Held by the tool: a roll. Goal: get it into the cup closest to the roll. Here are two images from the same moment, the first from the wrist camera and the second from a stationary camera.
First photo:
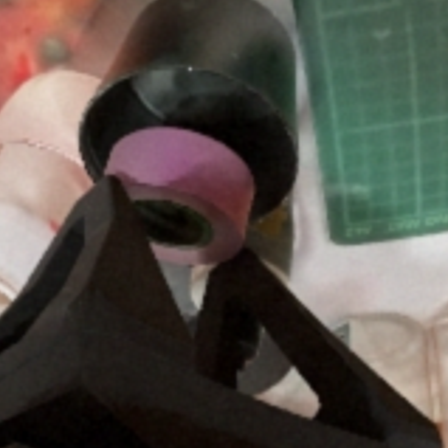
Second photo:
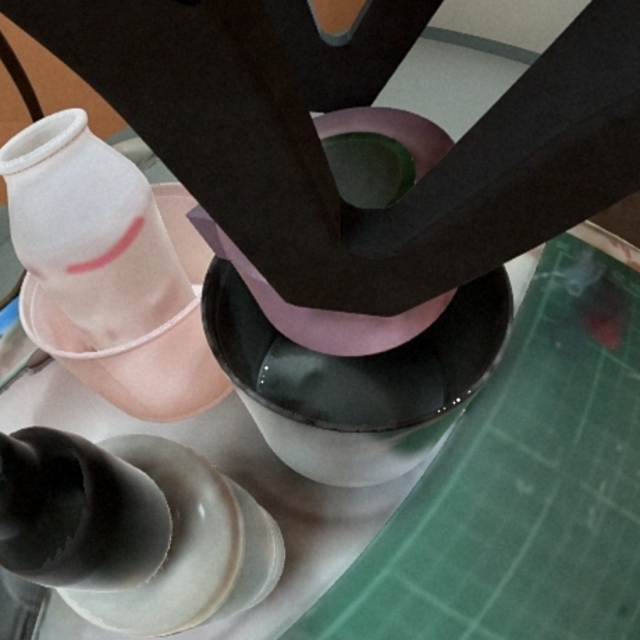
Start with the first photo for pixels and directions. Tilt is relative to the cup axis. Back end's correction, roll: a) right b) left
a

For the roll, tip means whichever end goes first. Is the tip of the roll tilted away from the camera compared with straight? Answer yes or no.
no

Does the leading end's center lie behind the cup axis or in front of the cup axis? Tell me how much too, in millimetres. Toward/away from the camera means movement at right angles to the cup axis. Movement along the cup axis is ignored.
0.3 mm behind

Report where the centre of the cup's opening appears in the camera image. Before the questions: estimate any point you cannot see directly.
(186, 159)

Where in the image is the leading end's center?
(182, 174)

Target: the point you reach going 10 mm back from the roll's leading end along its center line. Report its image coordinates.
(174, 203)

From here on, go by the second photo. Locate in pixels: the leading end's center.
(357, 253)

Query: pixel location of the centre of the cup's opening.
(358, 275)

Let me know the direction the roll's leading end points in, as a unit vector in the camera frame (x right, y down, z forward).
[0.39, 0.54, 0.75]

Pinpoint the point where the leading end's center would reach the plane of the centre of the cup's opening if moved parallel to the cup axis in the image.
(356, 275)

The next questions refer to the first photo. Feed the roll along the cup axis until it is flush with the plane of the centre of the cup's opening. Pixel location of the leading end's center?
(185, 160)
